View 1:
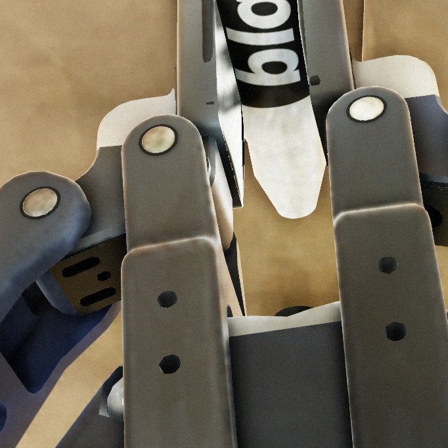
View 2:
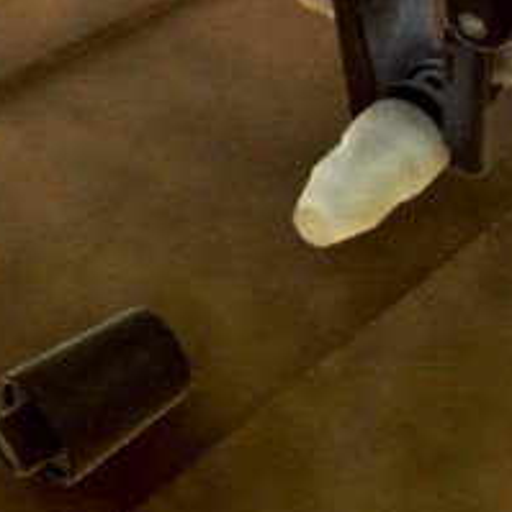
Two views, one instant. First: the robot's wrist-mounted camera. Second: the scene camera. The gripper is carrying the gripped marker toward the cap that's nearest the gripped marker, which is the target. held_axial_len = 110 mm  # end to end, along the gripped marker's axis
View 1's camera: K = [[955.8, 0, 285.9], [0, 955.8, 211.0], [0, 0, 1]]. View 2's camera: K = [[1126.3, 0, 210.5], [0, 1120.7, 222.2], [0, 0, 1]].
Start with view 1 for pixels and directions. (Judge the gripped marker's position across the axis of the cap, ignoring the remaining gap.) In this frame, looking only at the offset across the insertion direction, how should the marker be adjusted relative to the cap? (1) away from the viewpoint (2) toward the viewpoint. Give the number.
1
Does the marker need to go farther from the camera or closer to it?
Farther from the camera, by 2.6 mm.
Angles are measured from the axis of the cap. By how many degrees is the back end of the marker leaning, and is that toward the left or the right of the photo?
10°, toward the left.
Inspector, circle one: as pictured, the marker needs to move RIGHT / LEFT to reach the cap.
Right
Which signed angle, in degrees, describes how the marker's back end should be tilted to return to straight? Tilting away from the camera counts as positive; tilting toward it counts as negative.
+2°
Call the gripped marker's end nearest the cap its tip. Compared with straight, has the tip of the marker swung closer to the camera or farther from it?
farther
